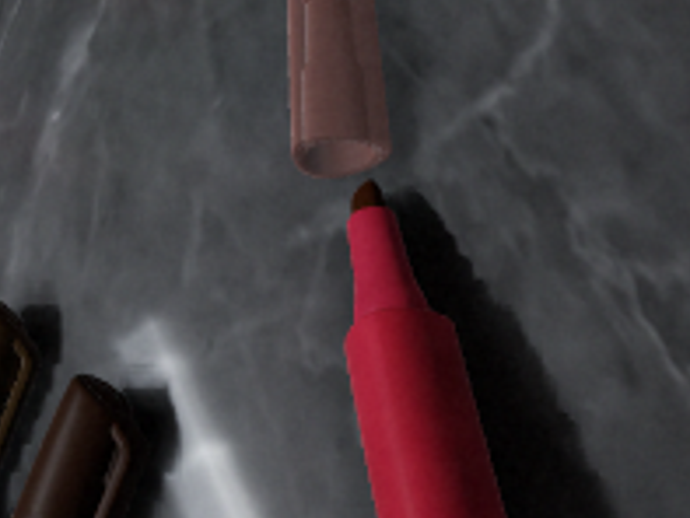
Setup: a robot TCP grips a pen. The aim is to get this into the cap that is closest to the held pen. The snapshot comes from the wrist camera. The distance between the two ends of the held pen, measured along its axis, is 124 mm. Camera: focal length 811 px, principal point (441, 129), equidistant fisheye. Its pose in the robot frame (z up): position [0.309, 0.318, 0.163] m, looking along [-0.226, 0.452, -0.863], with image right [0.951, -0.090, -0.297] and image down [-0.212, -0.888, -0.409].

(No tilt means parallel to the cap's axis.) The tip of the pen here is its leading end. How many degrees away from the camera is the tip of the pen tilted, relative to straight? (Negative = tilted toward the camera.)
13.8°
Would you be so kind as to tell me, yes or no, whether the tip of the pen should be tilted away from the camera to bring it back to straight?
No
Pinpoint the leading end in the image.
(365, 181)
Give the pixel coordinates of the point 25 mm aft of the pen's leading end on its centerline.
(396, 323)
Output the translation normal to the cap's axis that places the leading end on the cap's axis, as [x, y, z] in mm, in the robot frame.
[-3.5, -0.1, 1.7]
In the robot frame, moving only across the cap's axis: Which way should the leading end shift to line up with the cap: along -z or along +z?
+z
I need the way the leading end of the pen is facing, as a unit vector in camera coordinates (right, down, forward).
[-0.22, -0.74, 0.64]
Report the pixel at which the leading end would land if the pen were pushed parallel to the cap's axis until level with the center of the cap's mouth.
(363, 156)
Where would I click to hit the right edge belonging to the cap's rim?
(373, 154)
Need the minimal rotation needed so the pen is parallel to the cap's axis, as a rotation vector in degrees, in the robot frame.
[11, 0, -10]
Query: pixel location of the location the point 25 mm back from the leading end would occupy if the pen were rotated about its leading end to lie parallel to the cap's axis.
(381, 340)
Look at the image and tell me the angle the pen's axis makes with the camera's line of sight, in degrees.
52.5 degrees
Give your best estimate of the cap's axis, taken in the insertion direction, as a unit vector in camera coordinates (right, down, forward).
[-0.13, -0.88, 0.45]
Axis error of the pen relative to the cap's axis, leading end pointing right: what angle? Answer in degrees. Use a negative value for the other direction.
-4.9
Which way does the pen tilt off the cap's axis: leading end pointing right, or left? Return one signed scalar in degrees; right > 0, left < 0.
-4.9
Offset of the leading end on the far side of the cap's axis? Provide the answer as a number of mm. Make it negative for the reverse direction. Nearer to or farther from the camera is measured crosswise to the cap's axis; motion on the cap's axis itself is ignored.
0
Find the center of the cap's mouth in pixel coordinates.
(338, 157)
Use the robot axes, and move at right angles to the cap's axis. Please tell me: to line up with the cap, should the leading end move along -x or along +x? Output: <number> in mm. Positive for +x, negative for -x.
-3
